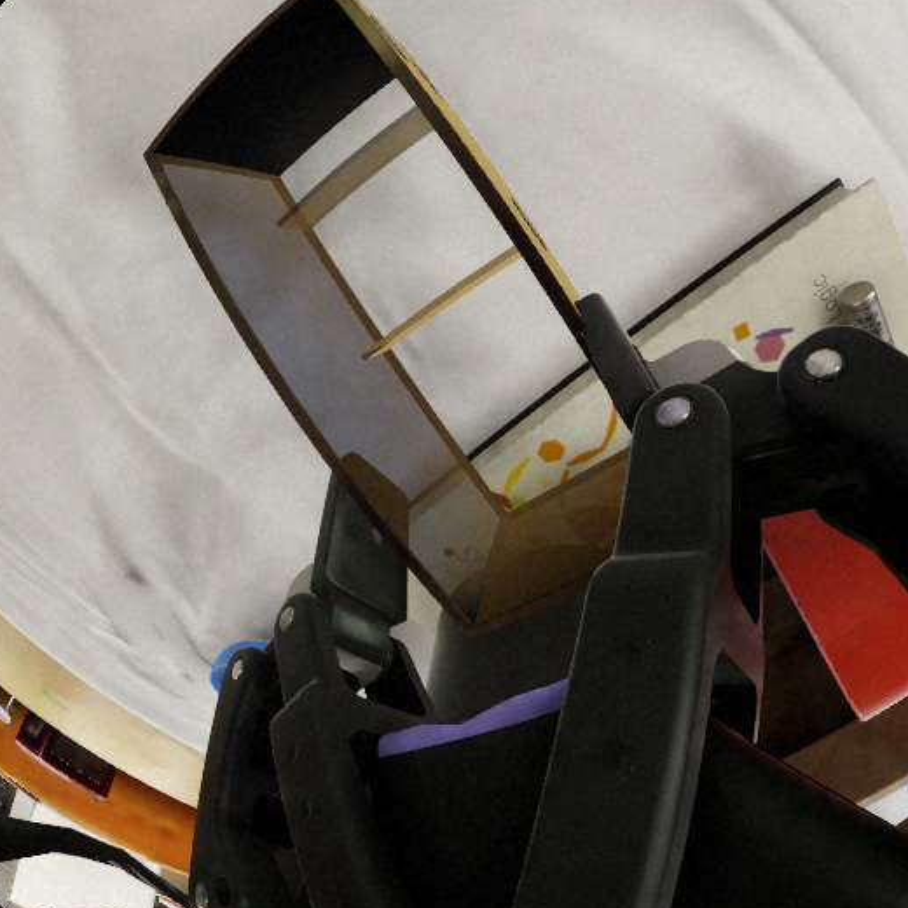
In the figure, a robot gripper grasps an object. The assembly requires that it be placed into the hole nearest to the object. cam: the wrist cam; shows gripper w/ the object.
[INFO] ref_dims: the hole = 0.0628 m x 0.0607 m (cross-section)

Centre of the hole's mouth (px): (784, 691)
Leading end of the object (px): (580, 527)
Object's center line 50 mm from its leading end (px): (474, 371)
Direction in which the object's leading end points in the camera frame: [0.53, 0.80, 0.28]
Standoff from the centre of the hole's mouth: 147 mm
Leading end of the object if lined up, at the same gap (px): (612, 528)
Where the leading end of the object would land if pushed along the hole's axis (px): (762, 687)
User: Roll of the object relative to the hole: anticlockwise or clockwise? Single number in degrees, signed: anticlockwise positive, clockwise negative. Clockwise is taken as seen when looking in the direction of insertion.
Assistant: 0
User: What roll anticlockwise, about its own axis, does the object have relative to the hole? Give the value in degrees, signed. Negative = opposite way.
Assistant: 0
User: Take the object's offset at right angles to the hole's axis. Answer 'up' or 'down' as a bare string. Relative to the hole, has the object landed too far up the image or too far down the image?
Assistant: up
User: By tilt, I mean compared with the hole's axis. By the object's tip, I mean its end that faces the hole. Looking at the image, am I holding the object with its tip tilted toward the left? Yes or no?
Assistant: Yes
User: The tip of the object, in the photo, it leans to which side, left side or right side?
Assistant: left
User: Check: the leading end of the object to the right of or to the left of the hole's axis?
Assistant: Left
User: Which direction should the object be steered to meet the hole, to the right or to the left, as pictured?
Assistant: It should be steered to the right.
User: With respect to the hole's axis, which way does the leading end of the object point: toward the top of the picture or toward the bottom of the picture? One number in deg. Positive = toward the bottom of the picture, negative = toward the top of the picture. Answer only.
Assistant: 15
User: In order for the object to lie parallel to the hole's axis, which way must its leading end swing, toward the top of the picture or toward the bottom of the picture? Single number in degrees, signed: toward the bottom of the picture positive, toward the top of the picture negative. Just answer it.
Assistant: -15
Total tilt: 16°
